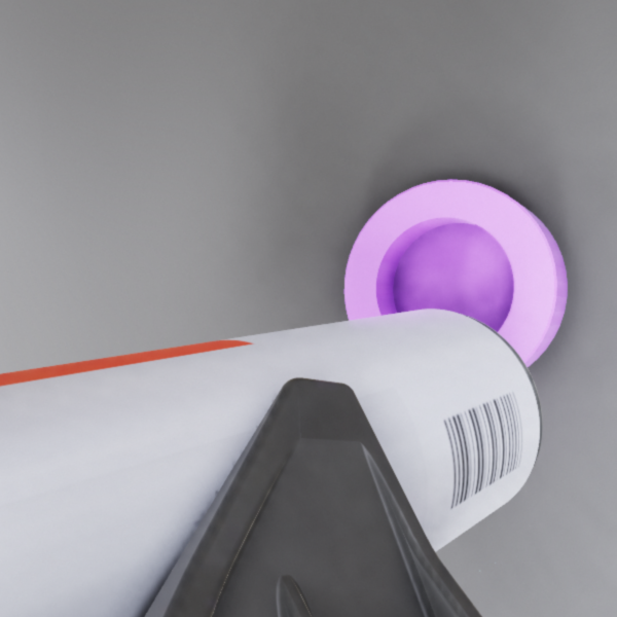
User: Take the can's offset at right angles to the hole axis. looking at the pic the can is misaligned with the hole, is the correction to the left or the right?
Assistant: to the left
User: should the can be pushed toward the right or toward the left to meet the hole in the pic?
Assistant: toward the left
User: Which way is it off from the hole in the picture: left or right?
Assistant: Right
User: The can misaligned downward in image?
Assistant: Yes
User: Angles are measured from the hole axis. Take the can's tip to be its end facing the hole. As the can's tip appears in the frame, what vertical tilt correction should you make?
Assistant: Tip tilted down
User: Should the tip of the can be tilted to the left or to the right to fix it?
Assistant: The tip should be tilted to the left.
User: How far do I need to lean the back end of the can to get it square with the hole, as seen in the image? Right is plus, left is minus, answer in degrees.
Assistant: 13°
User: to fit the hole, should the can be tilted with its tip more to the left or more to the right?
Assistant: left
